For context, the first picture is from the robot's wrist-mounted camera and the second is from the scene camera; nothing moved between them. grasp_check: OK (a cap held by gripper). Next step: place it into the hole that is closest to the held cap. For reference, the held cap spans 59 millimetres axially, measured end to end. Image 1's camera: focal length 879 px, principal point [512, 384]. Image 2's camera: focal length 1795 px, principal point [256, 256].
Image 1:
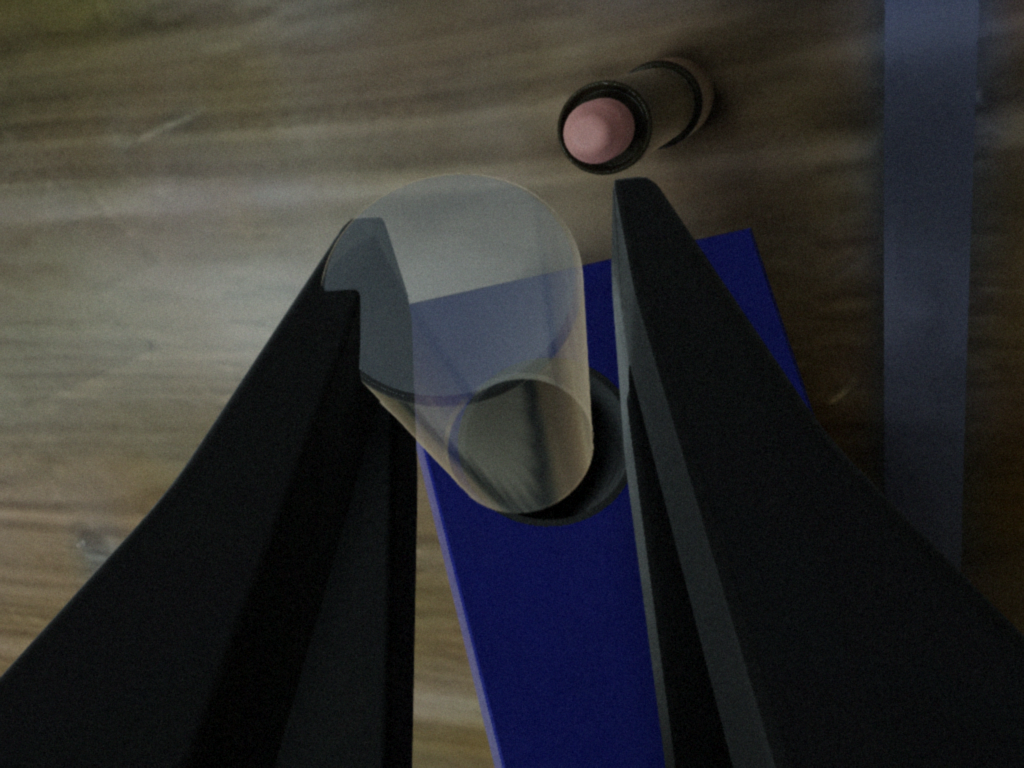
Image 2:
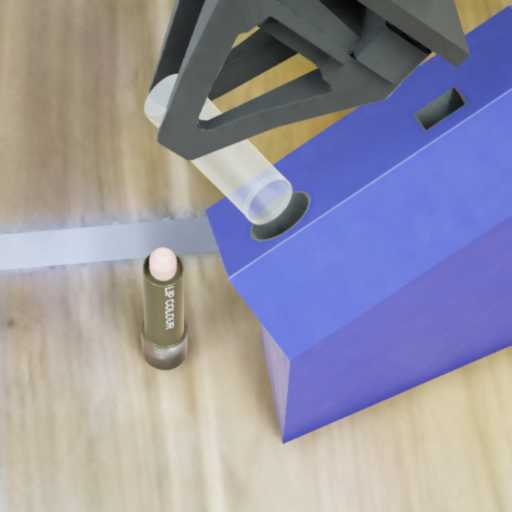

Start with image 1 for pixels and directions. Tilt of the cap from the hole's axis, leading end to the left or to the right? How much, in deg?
right, 10.4°
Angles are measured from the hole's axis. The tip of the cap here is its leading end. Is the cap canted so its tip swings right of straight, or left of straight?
Right
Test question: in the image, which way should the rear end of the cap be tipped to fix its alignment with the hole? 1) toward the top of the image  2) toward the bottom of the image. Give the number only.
2
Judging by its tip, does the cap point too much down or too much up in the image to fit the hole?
down
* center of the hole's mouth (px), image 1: [549, 440]
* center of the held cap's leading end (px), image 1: [520, 444]
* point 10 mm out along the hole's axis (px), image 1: [558, 429]
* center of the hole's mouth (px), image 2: [280, 215]
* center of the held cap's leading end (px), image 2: [270, 201]
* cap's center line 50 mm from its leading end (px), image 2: [181, 111]
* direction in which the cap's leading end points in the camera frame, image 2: [0.59, 0.58, 0.56]
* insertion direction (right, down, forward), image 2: [0.54, 0.72, 0.43]
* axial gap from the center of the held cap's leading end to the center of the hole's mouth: 9.3 mm
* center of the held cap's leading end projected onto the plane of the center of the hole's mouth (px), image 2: [284, 221]
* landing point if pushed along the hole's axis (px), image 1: [513, 454]
